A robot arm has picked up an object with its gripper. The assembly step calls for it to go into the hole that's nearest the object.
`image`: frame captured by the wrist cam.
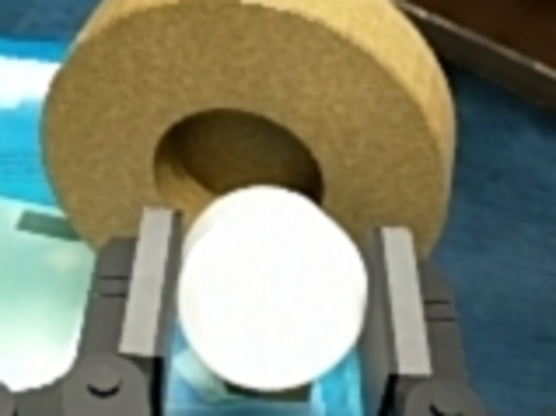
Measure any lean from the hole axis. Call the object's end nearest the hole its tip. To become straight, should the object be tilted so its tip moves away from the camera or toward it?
It should be tilted so its tip moves toward the camera.

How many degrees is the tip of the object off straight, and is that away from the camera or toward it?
31°, away from the camera

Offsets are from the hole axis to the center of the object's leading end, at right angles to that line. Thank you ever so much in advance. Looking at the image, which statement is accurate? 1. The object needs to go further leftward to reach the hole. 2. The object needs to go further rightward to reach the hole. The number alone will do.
1

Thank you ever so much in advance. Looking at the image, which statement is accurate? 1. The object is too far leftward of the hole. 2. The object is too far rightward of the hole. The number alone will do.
2

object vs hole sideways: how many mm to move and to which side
9.9 mm, left

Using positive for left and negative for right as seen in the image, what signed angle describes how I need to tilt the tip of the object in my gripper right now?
-9°

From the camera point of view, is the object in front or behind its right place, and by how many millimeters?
In front, 8.2 mm

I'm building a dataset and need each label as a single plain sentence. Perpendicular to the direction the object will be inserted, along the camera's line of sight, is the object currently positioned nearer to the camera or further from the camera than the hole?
It is positioned nearer to the camera.
